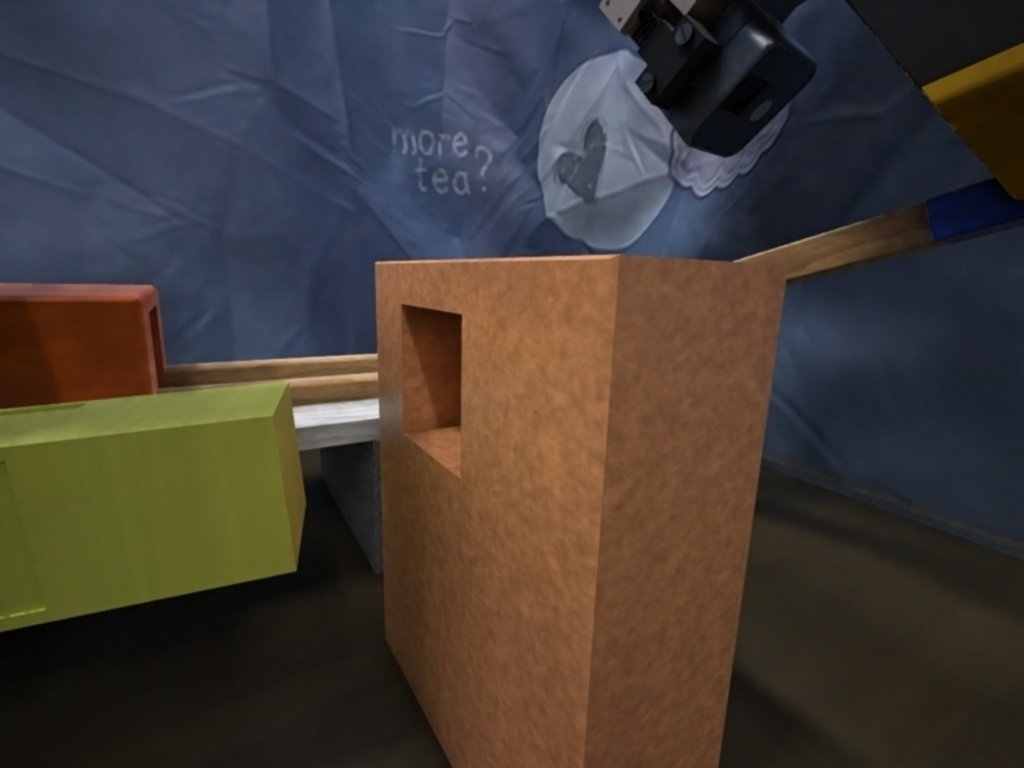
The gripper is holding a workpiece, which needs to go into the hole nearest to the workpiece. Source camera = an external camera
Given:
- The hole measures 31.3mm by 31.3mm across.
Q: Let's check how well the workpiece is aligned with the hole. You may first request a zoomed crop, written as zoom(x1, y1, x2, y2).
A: zoom(0, 90, 630, 720)
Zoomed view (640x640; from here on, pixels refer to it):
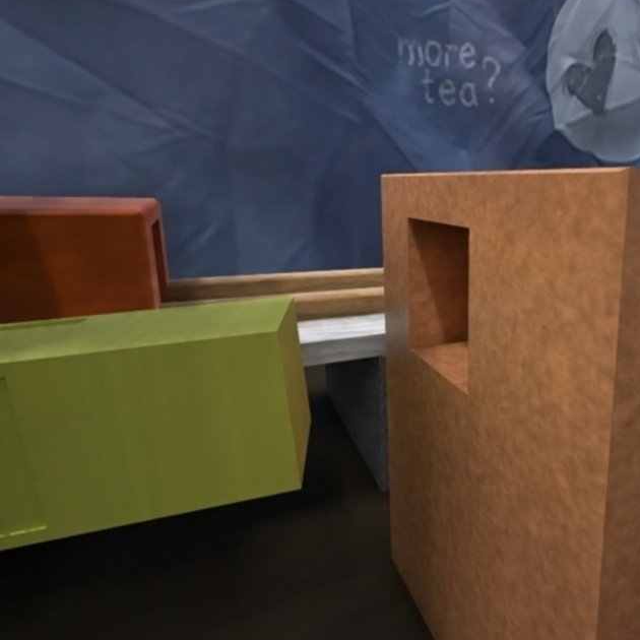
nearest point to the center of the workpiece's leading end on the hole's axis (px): [298, 310]
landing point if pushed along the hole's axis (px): [421, 362]
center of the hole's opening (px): [435, 298]
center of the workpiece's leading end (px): [296, 382]
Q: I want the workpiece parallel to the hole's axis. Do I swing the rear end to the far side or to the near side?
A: near side
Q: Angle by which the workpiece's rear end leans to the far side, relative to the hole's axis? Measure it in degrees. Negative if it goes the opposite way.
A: 14
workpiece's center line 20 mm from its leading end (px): [182, 399]
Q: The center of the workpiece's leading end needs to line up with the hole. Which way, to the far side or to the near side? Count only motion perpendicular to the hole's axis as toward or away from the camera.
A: near side
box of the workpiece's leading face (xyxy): [277, 295, 310, 488]
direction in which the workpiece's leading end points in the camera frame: [0.95, -0.11, 0.30]
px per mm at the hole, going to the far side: 1.9
